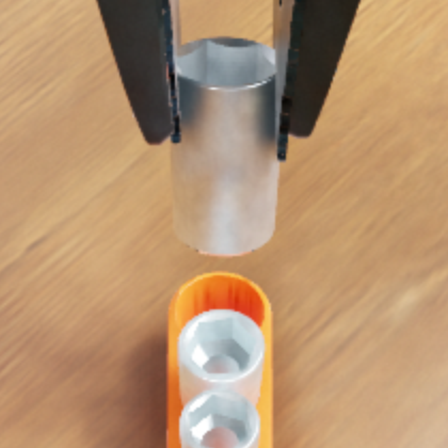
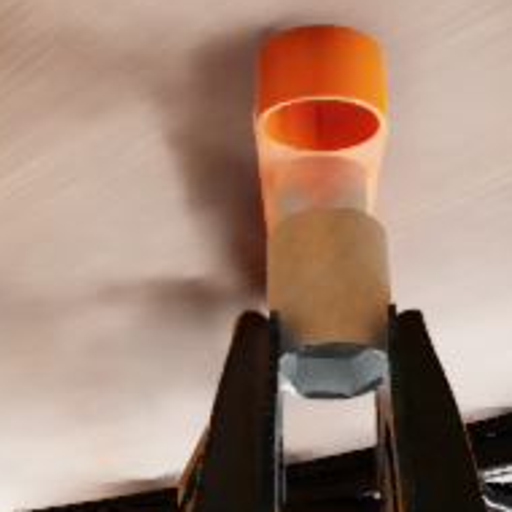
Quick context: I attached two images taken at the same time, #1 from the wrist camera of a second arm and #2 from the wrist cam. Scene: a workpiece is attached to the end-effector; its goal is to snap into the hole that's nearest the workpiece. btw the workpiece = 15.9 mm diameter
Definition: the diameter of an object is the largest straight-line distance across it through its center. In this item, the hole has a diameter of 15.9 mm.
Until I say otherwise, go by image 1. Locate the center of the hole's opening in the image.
(219, 311)
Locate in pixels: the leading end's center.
(223, 229)
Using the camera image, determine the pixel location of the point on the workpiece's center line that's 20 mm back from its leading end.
(227, 65)
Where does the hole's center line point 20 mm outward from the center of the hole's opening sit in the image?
(220, 208)
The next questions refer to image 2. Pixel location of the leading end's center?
(327, 238)
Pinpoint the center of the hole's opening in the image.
(321, 126)
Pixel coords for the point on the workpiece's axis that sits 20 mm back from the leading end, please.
(333, 369)
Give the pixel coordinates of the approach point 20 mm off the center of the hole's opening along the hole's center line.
(324, 261)
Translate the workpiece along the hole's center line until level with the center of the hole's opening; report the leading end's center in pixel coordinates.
(324, 127)
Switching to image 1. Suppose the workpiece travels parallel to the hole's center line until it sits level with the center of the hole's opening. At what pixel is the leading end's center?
(222, 312)
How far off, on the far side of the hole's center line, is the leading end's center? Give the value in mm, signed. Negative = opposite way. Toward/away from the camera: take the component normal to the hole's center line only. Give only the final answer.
0
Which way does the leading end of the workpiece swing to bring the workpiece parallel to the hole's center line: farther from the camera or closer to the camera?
farther
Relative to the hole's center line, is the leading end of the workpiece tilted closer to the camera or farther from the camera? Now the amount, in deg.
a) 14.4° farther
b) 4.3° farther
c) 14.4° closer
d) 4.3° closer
c
